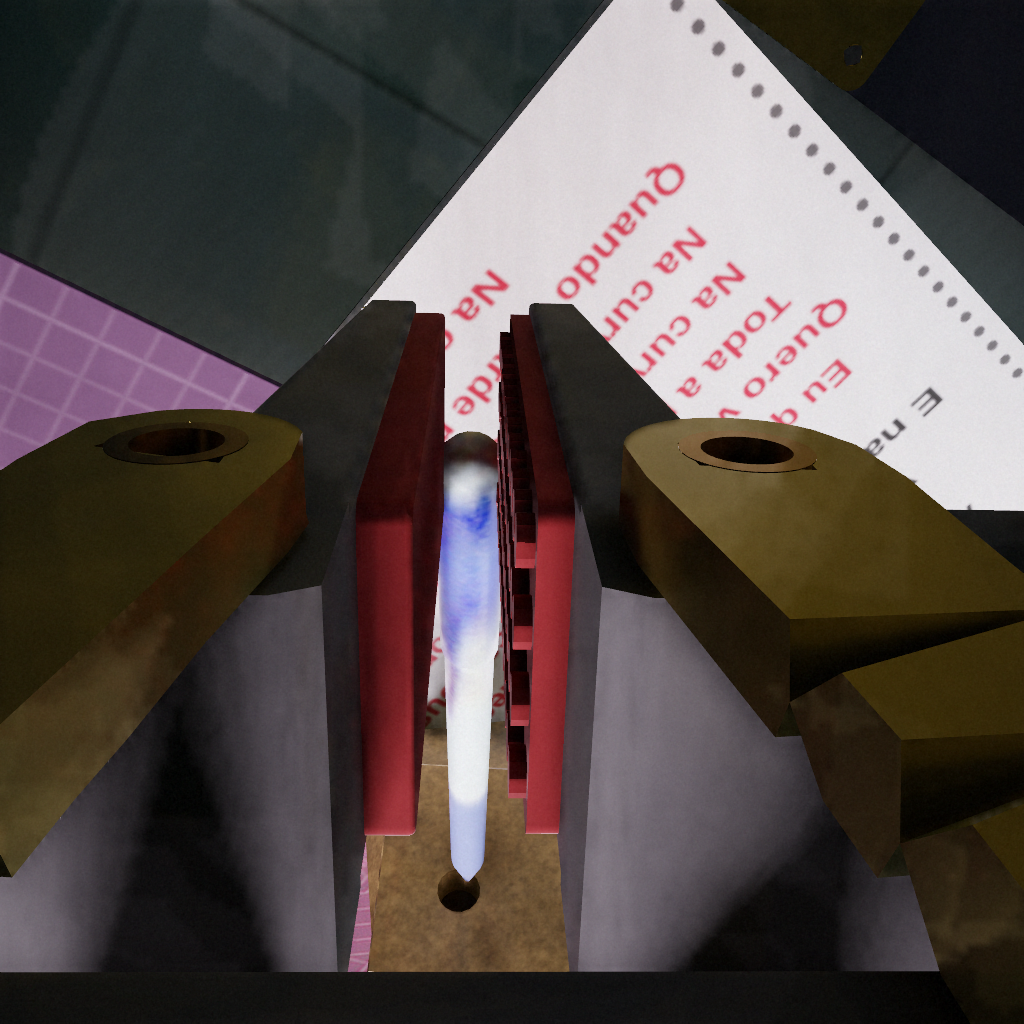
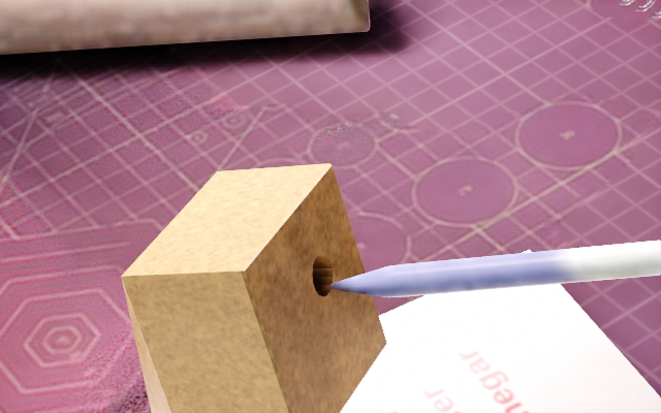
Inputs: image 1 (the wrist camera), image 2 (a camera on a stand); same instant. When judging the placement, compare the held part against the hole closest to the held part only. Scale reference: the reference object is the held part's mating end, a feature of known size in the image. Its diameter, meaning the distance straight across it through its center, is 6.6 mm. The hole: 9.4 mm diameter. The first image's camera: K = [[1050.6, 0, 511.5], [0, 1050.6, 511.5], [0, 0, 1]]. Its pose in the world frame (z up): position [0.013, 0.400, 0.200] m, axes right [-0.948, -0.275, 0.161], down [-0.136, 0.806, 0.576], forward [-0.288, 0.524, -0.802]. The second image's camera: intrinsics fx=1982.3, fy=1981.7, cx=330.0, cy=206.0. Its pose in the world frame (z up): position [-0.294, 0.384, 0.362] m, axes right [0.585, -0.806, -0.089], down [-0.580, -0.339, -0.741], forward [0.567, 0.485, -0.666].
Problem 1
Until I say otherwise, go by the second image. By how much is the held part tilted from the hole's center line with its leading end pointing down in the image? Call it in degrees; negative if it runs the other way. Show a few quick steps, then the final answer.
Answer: Leading end at (332, 286)
50 mm back along its center line: (539, 268)
If it were straight, that would be at (543, 278)
The difference has a component of 10.5 px up in the image
At about 4.81 px/mm, that's 10.5 / 4.81 = 2.2 mm
Its rear end leans asin(2.2 / 50) = 3° that way, so its leading end points down in the image
Answer: 3
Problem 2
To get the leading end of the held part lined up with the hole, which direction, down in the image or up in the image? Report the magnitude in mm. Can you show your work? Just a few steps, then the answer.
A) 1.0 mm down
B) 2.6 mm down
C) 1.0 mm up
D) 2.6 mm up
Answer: Leading end at (332, 286), hole at (322, 275)
Gap along the axis ≈ 2.6 mm
Pushed straight in, it lands at (321, 287)
Its miss has a component of 11.9 px down in the image
Scale that way ≈ 4.53 px/mm
Offset = 11.9 / 4.53 = 2.6 mm
Answer: D
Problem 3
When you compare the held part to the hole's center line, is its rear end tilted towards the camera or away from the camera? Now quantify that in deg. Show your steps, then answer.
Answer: If it were straight, the held part would be seen about 62° from end-on
It's seen about 60° from end-on
Its rear end leans 62 - 60 = 2° towards the camera, so its leading end points away from the camera
Answer: Towards, 2 degrees
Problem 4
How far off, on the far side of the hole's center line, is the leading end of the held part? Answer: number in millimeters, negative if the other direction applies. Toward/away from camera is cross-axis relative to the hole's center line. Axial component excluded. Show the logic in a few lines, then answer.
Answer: The second image: leading end at (332, 286), hole at (322, 275)
The first image: leading end at (467, 877), hole at (458, 890)
Let g be the gap along the axis, d the offset away from the second image's camera, and s the offset downward in the second image
s ≈ 2.6 mm
In the second image it looks 2.0 mm out along the axis: 0.88 g + 0.48 d = 2.0
In the first image it looks 2.0 mm across the axis (right is positive): -0.82 d + 0.57 s = 2.0
Solving: g = 2.6 mm, d = -0.6 mm
Answer: -0.6
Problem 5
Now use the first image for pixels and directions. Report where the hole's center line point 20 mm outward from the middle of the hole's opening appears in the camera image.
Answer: (458, 857)
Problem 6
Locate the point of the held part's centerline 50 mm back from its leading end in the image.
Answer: (468, 797)
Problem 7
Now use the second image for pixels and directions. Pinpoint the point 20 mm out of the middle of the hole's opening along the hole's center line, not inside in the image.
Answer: (403, 271)
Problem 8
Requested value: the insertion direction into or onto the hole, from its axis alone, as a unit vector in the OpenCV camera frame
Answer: [-0.88, 0.05, 0.47]
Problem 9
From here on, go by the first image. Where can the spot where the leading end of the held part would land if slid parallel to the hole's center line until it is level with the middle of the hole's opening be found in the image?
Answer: (467, 881)
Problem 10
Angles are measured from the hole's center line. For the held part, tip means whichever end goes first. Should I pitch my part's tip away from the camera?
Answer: No.
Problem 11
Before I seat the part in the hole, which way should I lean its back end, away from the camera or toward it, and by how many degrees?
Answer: Away from the camera, by 3 degrees.
